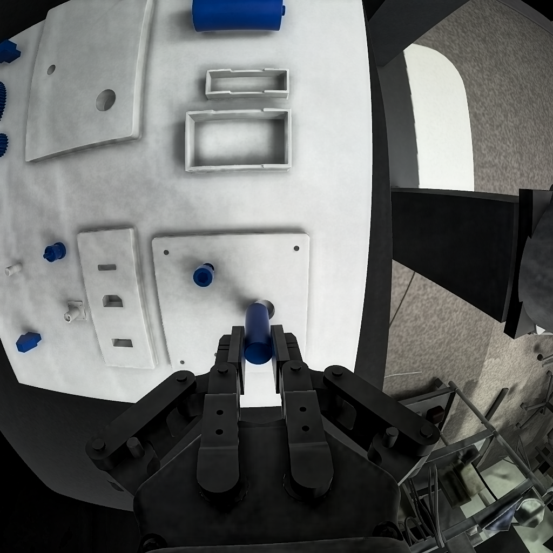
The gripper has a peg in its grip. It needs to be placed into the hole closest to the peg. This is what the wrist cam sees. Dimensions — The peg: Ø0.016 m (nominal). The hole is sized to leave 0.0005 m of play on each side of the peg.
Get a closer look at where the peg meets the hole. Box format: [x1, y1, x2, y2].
[210, 280, 310, 380]
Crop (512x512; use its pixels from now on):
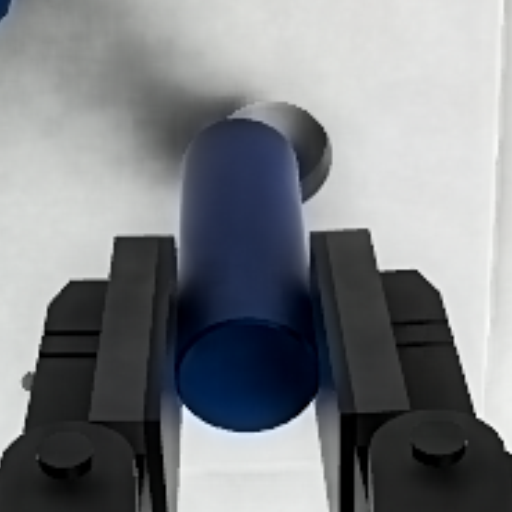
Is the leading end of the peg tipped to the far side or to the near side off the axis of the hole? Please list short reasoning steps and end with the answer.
If it were straight, the peg would be seen about 25° from end-on
It's seen about 28° from end-on
Its rear end leans 28 - 25 = 3° to the far side, so its leading end points to the near side
So: near side
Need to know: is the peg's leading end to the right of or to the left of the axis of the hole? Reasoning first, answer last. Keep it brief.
Leading end at (239, 168), hole at (270, 157)
Gap along the axis ≈ 4.3 mm
Pushed straight in, it lands at (239, 155)
Its miss has a component of 31.2 px left
Scale that way ≈ 7.06 px/mm
Offset = 31.2 / 7.06 = 4.4 mm
So: left
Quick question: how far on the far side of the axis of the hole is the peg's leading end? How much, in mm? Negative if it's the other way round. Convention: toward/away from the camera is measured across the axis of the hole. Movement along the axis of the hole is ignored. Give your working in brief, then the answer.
Leading end at (239, 168), hole at (270, 157)
Gap along the axis ≈ 4.3 mm
Pushed straight in, it lands at (239, 155)
Its miss has a component of 4.0 px to the near side
Scale that way ≈ 6.39 px/mm
Offset = 4.0 / 6.39 = 0.6 mm
So: -0.6
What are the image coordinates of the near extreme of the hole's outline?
(267, 101)
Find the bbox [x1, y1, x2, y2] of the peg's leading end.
[181, 116, 297, 217]
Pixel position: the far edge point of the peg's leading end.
(242, 217)
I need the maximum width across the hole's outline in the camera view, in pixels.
122 px
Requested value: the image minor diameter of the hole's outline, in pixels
108 px
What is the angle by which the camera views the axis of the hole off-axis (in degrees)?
24 degrees
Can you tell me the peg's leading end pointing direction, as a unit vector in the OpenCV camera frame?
[-0.08, -0.36, 0.93]
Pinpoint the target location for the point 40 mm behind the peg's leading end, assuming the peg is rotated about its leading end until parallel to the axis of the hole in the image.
(245, 313)
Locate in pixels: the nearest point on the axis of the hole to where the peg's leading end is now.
(271, 170)
